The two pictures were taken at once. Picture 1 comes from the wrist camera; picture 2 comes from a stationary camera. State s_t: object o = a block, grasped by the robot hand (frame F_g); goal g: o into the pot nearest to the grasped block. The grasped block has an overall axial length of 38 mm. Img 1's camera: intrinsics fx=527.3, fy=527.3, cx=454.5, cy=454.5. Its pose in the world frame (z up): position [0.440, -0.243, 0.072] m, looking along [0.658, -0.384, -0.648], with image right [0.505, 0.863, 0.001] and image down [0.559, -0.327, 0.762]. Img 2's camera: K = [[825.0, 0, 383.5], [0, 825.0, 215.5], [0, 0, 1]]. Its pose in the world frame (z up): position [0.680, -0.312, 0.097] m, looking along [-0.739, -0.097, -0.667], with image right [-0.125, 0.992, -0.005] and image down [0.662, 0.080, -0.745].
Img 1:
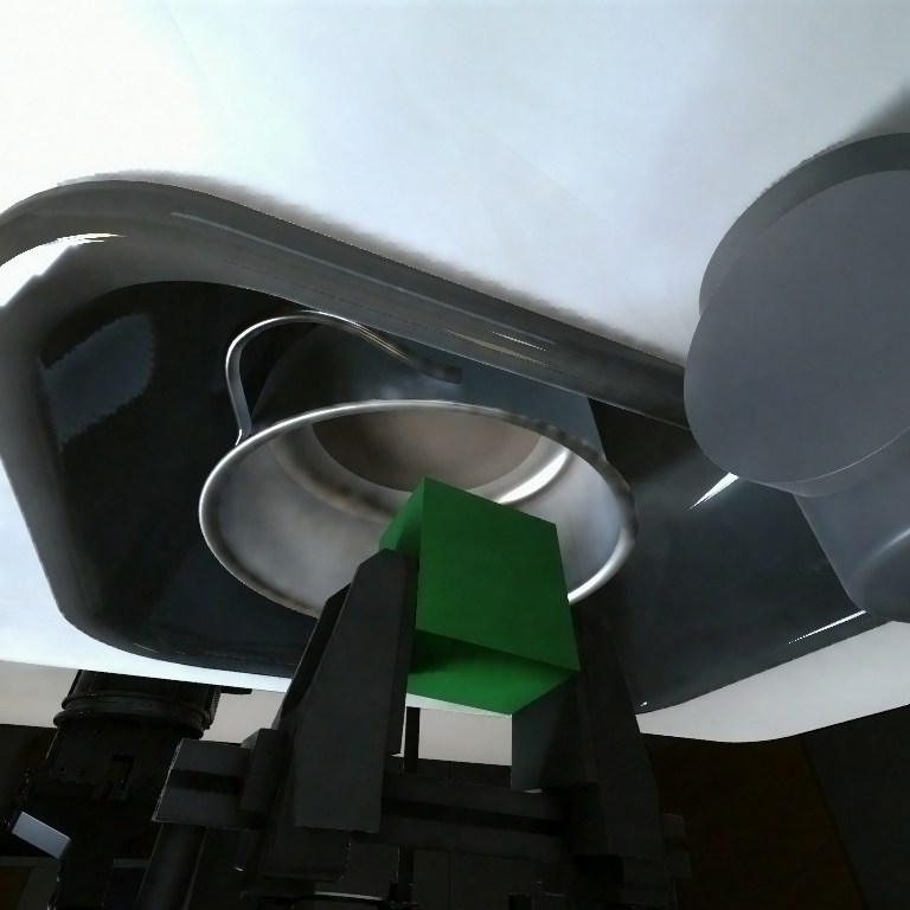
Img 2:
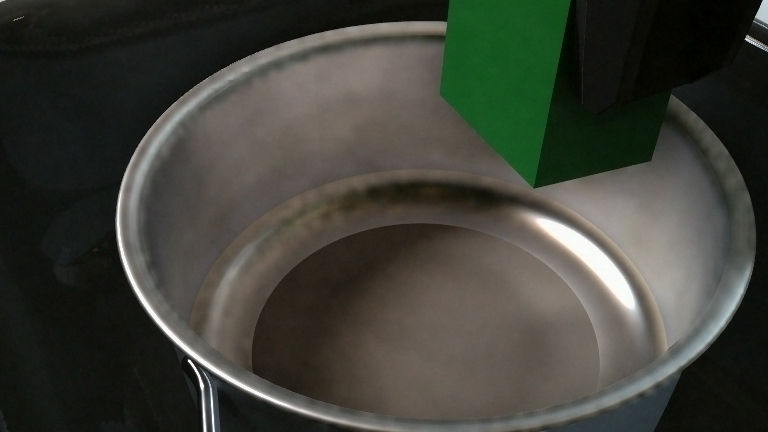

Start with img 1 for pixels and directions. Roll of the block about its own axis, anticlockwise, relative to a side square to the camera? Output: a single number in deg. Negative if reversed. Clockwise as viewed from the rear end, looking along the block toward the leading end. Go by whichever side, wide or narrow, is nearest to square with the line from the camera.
-30
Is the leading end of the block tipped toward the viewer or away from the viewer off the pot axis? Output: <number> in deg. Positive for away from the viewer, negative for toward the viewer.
6
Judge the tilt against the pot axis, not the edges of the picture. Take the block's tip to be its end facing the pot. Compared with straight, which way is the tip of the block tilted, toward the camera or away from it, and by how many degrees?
Away from the camera, 6°
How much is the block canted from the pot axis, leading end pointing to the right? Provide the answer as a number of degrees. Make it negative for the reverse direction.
0
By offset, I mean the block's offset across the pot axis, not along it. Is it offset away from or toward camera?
Toward
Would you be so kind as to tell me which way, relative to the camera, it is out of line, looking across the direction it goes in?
Toward the camera
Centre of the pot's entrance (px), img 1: (421, 553)
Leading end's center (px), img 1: (466, 531)
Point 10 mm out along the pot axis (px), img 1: (419, 584)
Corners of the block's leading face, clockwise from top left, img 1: (424, 476), (555, 524), (500, 576), (379, 538)
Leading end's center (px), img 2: (540, 126)
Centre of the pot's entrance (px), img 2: (431, 170)
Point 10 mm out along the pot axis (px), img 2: (432, 129)
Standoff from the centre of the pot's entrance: 5.0 mm
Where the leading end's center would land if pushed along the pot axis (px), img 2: (537, 146)
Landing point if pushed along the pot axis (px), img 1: (466, 515)
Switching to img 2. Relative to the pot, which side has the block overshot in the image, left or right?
Right
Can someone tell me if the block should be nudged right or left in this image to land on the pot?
It should be nudged left.
